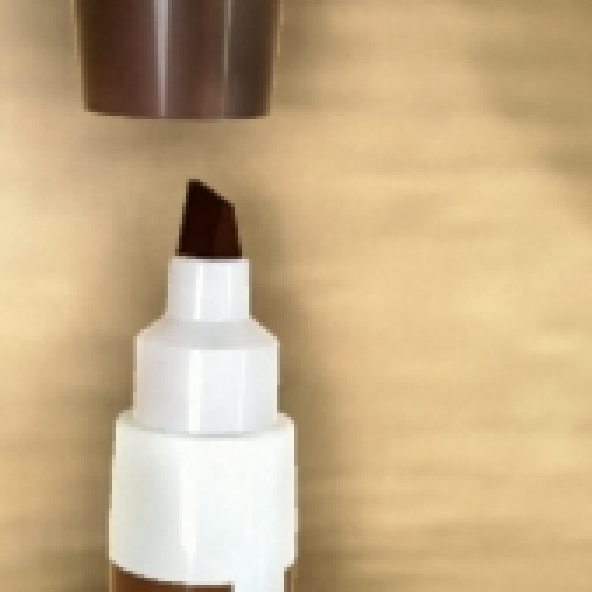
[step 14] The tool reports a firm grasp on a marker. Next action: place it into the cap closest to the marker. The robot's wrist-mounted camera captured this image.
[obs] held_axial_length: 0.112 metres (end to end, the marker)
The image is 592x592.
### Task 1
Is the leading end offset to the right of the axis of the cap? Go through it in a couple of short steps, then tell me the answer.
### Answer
Leading end at (207, 180), cap at (177, 112)
Gap along the axis ≈ 5.7 mm
Pushed straight in, it lands at (208, 110)
Its miss has a component of 31.0 px right
Scale that way ≈ 12.2 px/mm
Offset = 31.0 / 12.2 = 2.5 mm
Answer: Yes
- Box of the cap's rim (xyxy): [91, 105, 262, 119]
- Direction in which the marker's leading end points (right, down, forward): [0.03, -0.97, -0.25]
